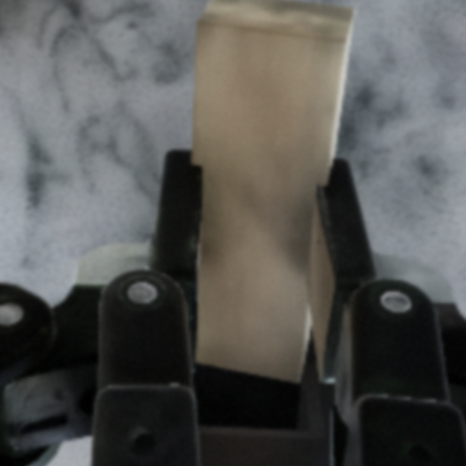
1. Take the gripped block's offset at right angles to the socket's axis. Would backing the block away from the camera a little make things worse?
Yes
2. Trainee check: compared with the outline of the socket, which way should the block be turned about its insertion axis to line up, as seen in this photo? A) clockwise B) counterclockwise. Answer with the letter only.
B
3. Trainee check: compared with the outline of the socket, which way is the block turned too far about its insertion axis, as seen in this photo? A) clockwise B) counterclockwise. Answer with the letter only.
A
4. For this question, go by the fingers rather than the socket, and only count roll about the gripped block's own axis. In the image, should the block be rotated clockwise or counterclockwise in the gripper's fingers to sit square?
counterclockwise
